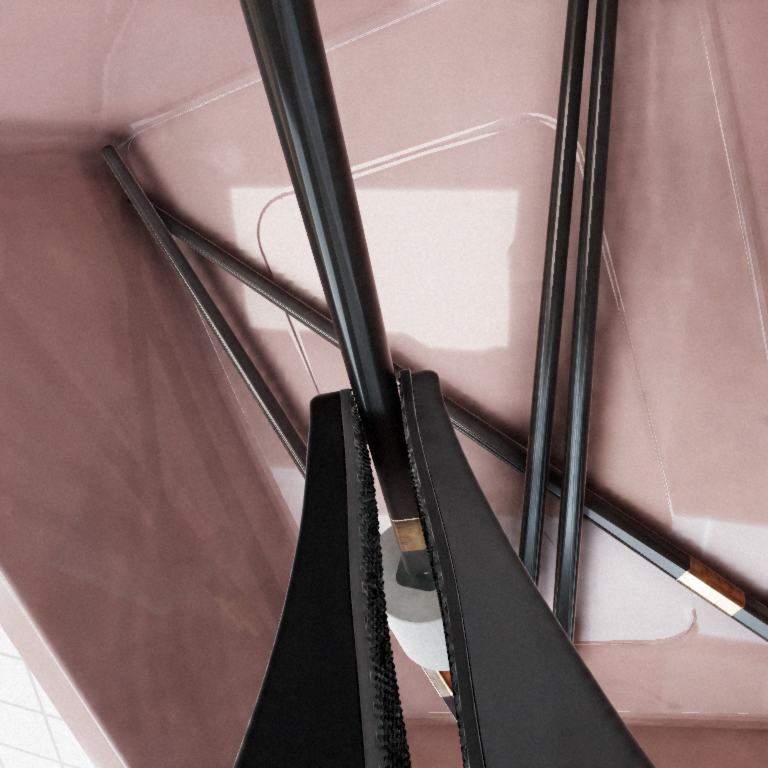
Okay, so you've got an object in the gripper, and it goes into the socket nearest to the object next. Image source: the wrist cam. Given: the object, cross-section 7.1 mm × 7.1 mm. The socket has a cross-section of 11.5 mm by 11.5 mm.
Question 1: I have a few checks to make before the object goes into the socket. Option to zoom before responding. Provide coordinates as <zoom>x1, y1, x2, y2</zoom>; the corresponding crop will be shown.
<zoom>370, 500, 500, 630</zoom>
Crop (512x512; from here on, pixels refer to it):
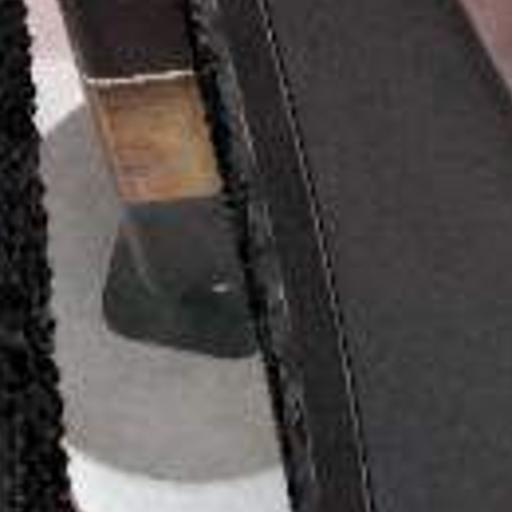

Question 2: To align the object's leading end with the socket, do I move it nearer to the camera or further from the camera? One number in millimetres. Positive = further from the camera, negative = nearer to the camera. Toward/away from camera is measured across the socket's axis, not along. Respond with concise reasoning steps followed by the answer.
Leading end at [192, 238], socket at [198, 264]
Gap along the axis ≈ 3.4 mm
Pushed straight in, it lands at [199, 257]
Its miss has a component of 6.1 px further from the camera
Scale that way ≈ 14.73 px/mm
Offset = 6.1 / 14.73 = 0.4 mm
Answer: -0.4

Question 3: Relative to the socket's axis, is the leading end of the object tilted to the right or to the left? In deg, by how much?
left, 2 deg

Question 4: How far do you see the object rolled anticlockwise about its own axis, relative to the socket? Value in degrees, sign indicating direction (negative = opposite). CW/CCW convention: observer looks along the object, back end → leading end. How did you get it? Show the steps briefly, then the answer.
Across its leading end, its midline runs from [138, 244] to [246, 232]
Matched to the socket, that would run from [139, 226] to [245, 249]
So it's rolled about 19° anticlockwise
Answer: 19

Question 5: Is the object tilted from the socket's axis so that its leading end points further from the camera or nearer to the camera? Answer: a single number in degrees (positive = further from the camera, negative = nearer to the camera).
4

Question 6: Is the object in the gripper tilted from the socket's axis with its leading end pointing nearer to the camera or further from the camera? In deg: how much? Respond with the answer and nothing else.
further, 4 deg
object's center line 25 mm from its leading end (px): [156, 98]
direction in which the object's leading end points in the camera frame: [0.12, 0.52, 0.85]
